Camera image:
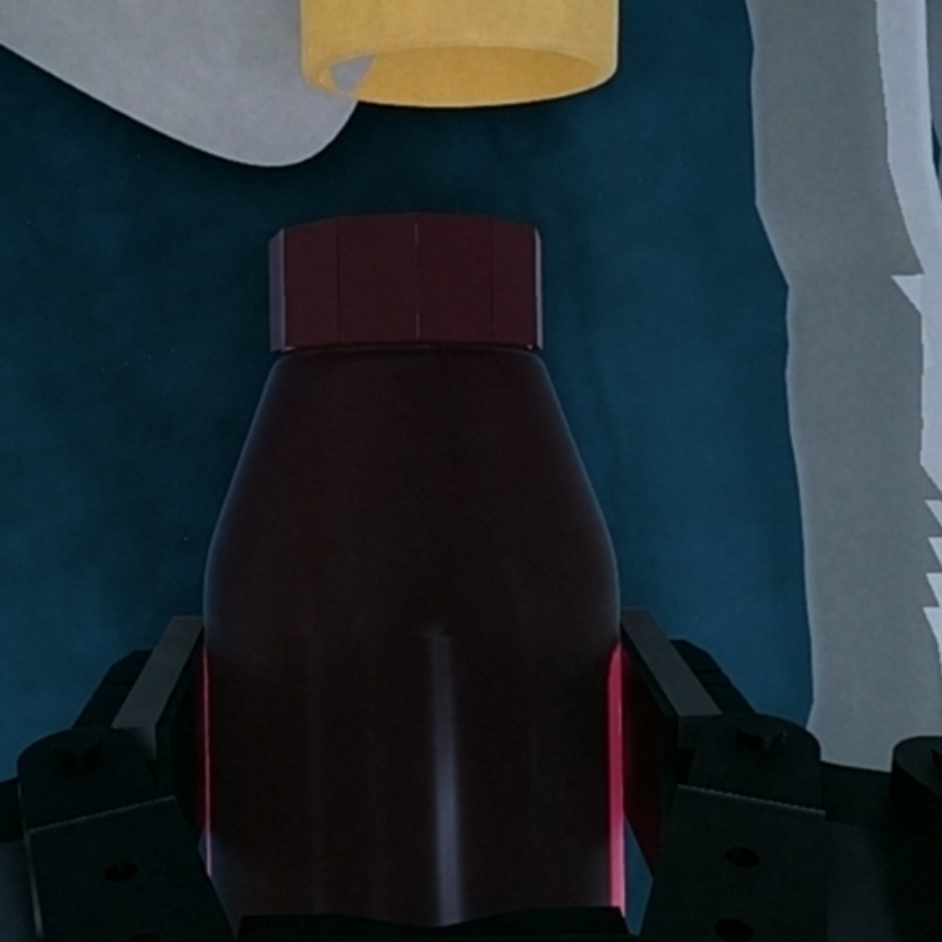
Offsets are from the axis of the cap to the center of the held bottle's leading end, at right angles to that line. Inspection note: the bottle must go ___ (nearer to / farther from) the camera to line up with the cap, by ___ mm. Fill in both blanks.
Farther from, 4.4 mm
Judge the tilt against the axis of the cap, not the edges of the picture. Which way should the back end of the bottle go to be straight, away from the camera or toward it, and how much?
Away from the camera, 7 degrees.
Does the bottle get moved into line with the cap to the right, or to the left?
right
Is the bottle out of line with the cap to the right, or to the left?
left
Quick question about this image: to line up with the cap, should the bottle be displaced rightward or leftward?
It should be displaced rightward.
